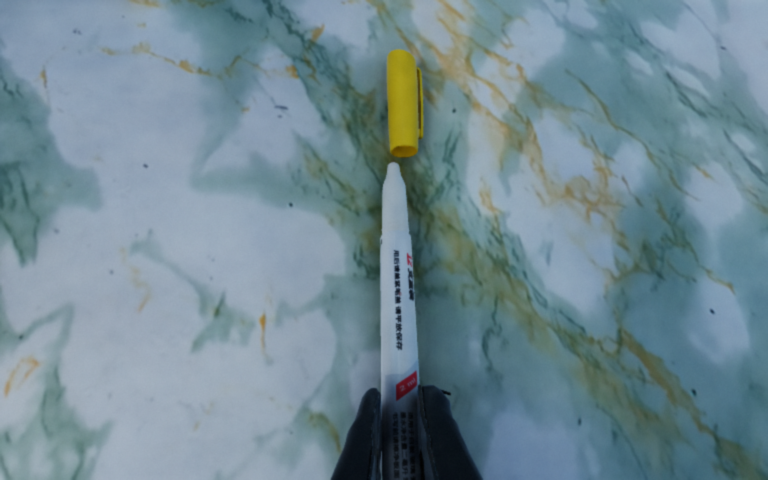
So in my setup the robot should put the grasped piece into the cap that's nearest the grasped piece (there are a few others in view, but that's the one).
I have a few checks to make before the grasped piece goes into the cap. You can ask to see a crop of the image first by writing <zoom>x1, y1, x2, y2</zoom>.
<zoom>330, 90, 450, 210</zoom>
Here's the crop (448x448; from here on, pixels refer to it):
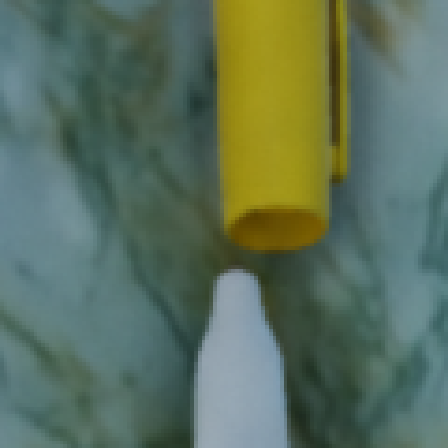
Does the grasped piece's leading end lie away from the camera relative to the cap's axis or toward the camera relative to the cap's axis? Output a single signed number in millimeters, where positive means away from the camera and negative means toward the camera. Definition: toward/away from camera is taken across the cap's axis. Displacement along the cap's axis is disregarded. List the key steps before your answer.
Leading end at (236, 263), cap at (276, 230)
Gap along the axis ≈ 5.4 mm
Pushed straight in, it lands at (234, 213)
Its miss has a component of 18.1 px toward the camera
Scale that way ≈ 4.75 px/mm
Offset = 18.1 / 4.75 = 3.8 mm
Final answer: -3.8
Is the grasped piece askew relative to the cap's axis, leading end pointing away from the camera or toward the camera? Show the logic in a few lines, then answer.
If it were straight, the grasped piece would be seen about 64° from end-on
It's seen about 49° from end-on
Its back end leans 64 - 49 = 15° toward the camera, so its leading end points away from the camera
Final answer: away
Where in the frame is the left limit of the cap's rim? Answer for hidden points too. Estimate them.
(230, 232)
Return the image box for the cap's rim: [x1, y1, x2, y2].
[231, 208, 322, 251]
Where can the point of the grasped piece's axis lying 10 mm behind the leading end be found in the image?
(238, 344)
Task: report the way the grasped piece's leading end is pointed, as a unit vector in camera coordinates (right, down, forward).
[-0.01, -0.87, 0.49]
